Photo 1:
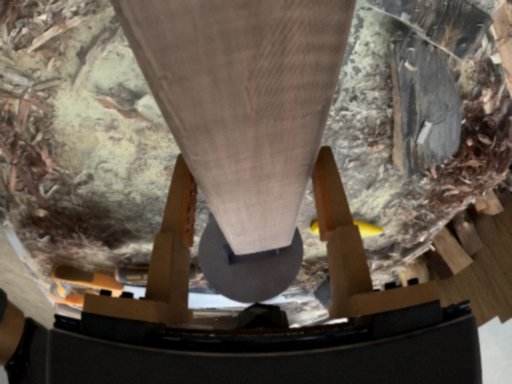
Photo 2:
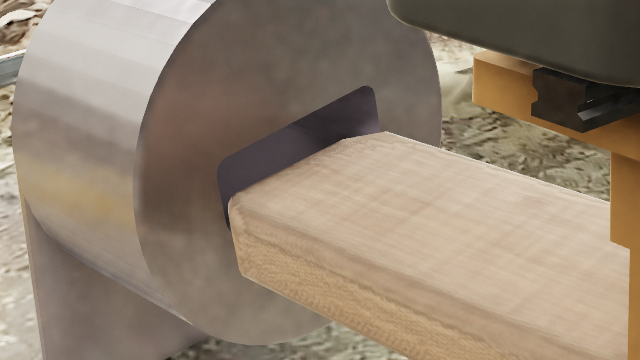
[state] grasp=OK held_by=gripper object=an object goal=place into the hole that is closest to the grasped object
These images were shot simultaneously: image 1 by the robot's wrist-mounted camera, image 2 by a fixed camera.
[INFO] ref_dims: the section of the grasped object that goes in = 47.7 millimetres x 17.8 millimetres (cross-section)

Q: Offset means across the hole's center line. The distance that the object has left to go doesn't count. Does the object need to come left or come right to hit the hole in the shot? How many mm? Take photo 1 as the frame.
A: Left, 10.7 mm
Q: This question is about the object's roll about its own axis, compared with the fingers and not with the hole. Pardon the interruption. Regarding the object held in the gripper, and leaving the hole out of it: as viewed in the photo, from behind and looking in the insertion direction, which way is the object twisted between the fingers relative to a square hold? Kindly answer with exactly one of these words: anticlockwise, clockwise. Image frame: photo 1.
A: anticlockwise
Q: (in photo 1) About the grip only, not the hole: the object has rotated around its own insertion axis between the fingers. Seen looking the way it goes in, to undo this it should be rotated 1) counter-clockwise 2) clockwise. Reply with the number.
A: 2
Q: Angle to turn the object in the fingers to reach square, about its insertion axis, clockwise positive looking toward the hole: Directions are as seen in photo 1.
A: +8.3°
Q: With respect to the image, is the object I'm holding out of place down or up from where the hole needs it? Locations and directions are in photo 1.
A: up
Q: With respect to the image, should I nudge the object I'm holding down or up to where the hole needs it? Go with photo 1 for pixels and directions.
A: down
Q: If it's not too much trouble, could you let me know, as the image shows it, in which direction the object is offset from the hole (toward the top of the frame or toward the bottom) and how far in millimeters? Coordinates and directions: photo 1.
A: Toward the top of the frame, 3.5 mm
